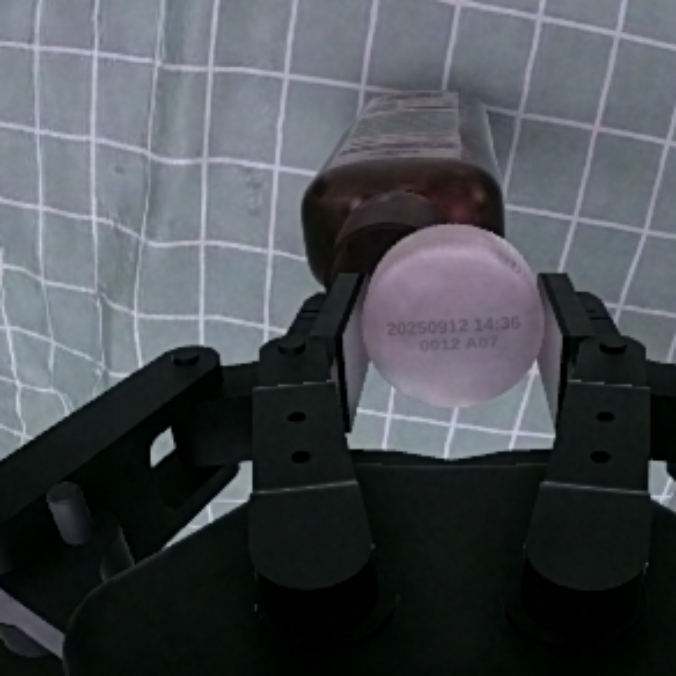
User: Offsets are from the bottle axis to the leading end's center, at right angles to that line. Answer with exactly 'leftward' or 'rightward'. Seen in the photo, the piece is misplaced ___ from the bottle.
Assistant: rightward

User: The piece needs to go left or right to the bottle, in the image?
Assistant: Left

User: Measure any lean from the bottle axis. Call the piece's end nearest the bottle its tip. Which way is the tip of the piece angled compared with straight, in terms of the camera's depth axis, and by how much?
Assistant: Away from the camera, 6°

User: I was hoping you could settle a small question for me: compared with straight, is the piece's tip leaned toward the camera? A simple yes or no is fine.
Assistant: No

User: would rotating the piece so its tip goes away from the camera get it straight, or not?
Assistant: no
